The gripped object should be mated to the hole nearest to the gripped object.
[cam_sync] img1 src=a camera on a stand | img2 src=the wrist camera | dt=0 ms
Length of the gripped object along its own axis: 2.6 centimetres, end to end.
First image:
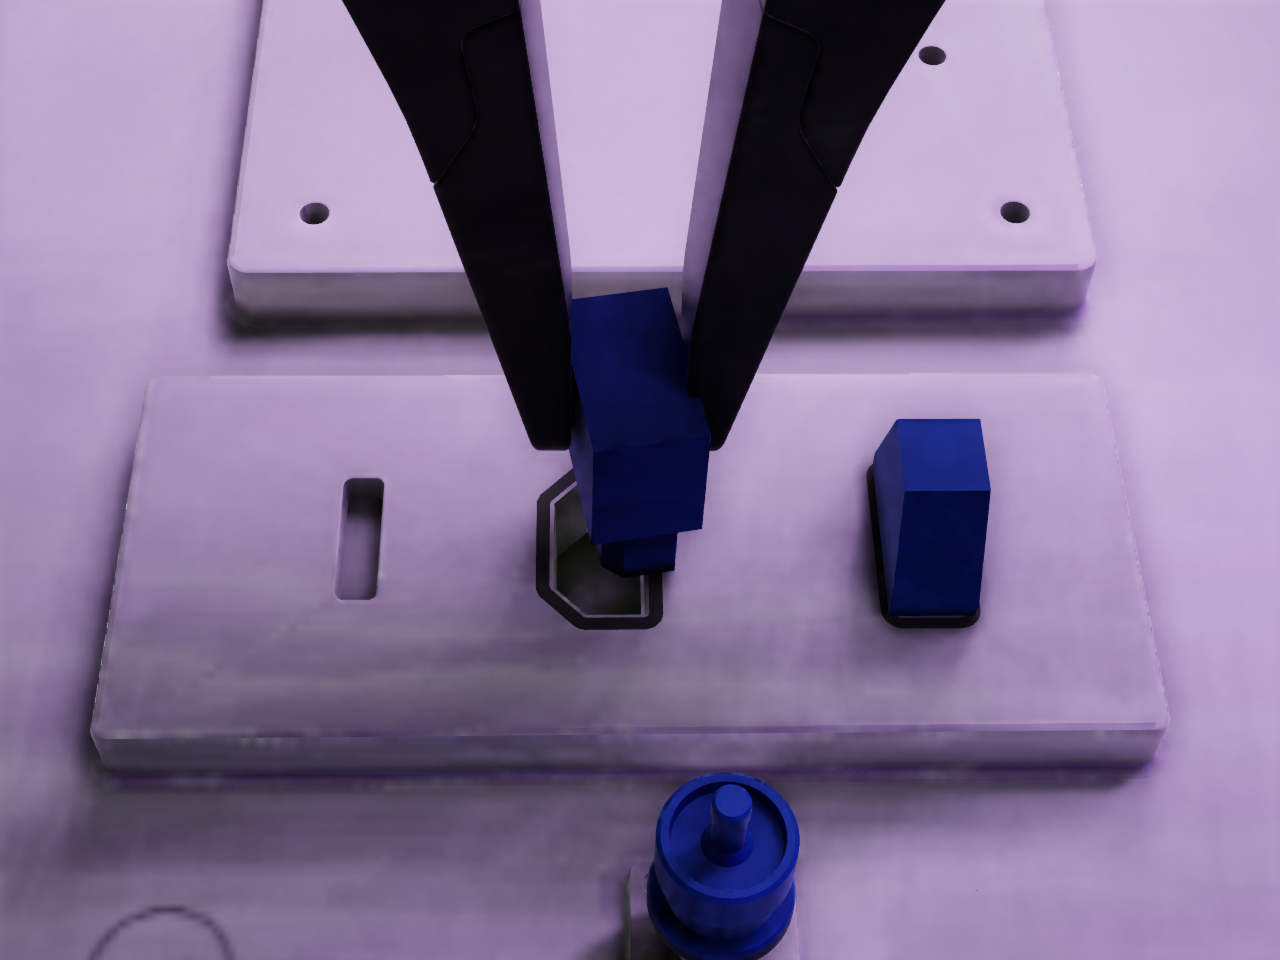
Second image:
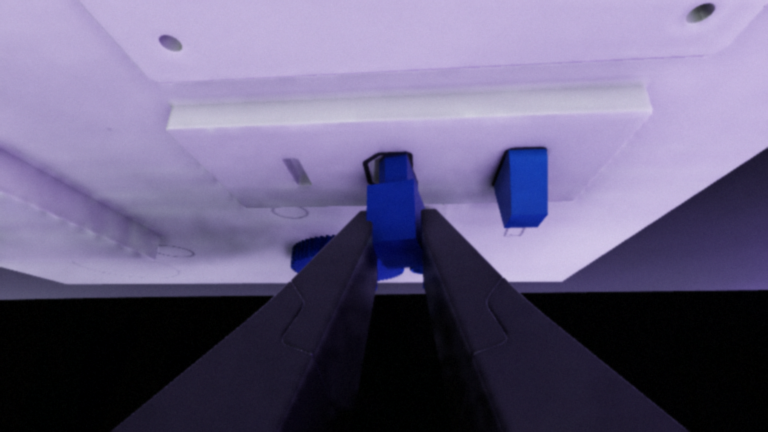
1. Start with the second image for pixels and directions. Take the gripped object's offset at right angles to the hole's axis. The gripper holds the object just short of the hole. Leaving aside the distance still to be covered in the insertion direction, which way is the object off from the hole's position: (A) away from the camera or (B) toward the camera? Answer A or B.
B
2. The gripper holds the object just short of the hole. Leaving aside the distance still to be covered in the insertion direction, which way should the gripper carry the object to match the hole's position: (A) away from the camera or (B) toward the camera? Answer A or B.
A
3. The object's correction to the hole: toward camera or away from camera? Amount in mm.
Away from camera, 3.2 mm.
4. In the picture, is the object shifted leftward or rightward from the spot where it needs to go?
It's shifted rightward.
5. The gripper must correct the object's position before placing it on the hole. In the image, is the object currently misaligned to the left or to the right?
To the right
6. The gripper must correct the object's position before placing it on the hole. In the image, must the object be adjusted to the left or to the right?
To the left
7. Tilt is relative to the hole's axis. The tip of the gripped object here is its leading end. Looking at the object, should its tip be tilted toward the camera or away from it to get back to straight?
toward
